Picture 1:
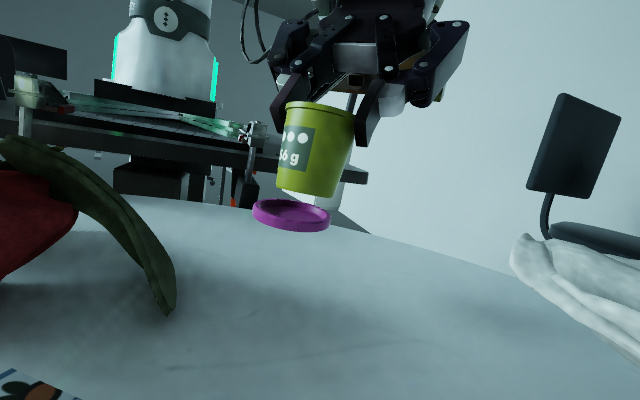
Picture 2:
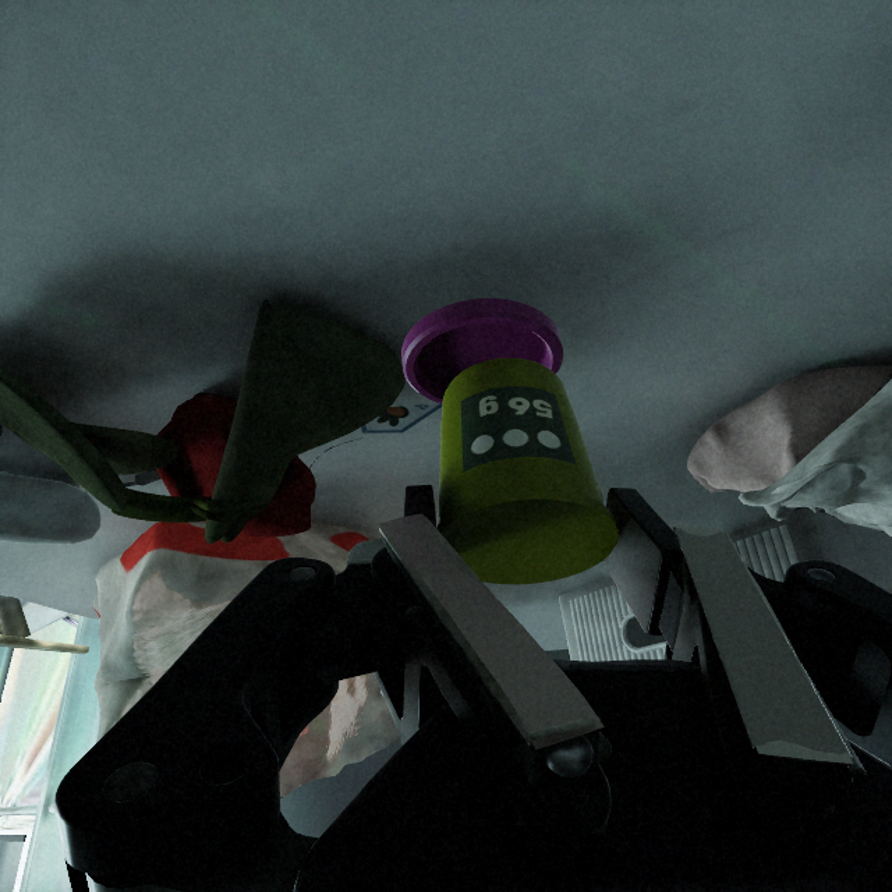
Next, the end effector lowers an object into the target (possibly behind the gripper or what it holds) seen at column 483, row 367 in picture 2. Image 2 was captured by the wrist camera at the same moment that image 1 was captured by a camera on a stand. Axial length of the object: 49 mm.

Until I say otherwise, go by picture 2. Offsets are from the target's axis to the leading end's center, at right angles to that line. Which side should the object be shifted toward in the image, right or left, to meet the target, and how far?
Left, 5.3 mm

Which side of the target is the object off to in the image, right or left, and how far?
Right, 5.3 mm

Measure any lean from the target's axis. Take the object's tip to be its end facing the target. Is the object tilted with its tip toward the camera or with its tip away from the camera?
It's tilted 8° with its tip away from the camera.

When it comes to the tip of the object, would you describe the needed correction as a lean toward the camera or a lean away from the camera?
Toward

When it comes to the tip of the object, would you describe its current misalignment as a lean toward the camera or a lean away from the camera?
Away
